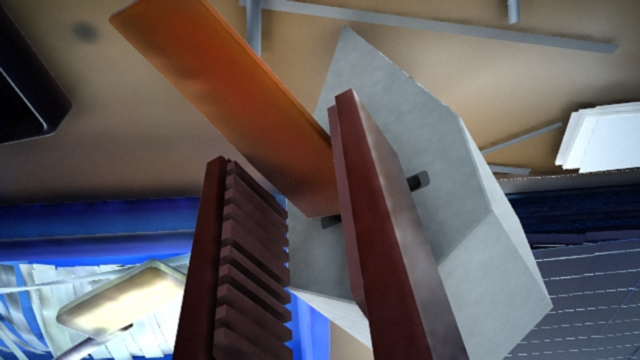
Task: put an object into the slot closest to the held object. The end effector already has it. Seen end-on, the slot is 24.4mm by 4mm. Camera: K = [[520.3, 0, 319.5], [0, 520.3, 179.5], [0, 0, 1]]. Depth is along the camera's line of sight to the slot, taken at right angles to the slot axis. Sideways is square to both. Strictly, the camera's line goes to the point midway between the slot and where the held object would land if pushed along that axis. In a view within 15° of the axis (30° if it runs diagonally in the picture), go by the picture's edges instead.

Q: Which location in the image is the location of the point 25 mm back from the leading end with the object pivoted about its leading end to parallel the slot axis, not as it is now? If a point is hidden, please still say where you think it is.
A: (287, 148)
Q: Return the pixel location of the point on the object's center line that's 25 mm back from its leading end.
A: (287, 147)
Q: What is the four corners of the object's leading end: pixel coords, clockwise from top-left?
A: (310, 211), (392, 198), (390, 208), (308, 220)
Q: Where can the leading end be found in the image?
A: (348, 210)
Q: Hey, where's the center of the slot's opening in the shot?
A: (372, 200)
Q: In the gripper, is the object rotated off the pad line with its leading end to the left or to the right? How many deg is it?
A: 2 deg right
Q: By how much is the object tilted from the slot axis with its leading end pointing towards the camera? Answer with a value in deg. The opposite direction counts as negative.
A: 1
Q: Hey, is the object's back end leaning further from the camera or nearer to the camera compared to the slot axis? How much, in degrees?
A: 1 deg further
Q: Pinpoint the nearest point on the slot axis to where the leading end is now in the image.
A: (370, 197)
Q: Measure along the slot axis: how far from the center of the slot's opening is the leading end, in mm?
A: 1.3 mm
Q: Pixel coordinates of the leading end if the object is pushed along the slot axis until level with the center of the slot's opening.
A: (351, 212)
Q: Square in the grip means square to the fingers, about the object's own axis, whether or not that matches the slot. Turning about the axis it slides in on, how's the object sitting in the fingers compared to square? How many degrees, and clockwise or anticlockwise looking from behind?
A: 19 degrees clockwise
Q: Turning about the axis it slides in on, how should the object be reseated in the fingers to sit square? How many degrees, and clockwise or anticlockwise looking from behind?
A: 19 degrees anticlockwise
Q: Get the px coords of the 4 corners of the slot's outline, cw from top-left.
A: (328, 213), (418, 173), (421, 186), (329, 226)
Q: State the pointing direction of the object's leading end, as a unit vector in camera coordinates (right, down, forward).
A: [0.54, 0.55, 0.64]
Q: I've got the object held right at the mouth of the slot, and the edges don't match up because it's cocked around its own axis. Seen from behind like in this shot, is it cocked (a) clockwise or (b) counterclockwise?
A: a
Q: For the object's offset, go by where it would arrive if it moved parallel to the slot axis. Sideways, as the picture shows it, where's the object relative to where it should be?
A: Too far left
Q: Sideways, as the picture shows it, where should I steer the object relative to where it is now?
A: Further right
